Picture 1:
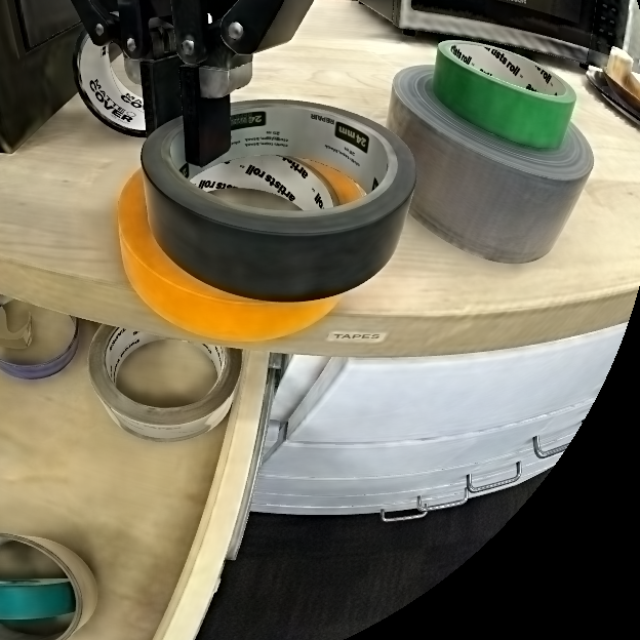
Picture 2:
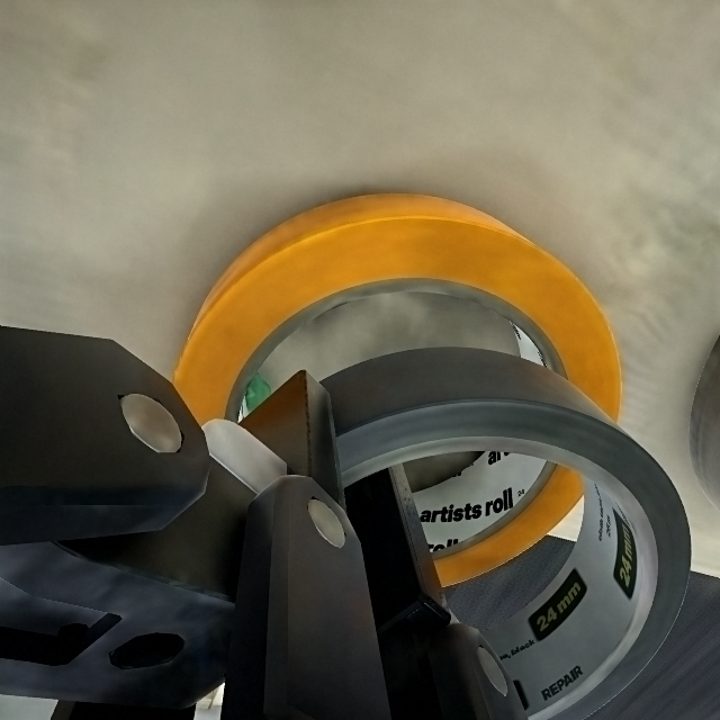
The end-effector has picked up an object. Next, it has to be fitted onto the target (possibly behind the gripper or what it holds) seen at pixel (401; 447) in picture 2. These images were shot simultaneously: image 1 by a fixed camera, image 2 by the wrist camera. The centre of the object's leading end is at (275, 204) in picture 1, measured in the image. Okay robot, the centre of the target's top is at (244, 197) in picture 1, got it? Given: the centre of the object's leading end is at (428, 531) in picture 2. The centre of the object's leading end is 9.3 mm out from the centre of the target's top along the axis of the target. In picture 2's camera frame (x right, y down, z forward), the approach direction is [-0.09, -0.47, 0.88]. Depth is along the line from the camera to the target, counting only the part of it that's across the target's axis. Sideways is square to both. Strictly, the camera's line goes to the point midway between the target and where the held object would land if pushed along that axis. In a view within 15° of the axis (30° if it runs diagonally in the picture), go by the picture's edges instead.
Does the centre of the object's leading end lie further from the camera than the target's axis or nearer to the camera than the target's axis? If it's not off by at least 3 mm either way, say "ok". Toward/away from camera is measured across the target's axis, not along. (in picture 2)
further
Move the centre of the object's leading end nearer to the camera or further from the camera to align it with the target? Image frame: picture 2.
nearer
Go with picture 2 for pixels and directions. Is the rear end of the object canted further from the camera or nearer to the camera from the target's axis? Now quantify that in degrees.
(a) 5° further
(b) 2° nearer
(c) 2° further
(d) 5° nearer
d
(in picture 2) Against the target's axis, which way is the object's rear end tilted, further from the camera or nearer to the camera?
nearer
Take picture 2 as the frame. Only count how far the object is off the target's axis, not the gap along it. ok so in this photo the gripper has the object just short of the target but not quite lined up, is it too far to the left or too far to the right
too far to the right
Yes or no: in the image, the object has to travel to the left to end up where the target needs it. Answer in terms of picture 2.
Yes
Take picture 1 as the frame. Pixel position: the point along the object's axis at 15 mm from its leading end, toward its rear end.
(278, 167)
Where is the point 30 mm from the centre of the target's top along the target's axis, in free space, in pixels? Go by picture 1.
(248, 132)
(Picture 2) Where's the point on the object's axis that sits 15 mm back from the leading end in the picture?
(443, 581)
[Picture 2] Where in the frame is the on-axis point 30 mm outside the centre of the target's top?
(427, 548)
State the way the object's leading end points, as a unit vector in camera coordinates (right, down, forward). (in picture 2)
[-0.08, -0.38, 0.92]
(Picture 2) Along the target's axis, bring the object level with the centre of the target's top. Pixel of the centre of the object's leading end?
(420, 503)
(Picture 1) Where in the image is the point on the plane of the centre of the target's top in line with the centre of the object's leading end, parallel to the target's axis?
(272, 223)
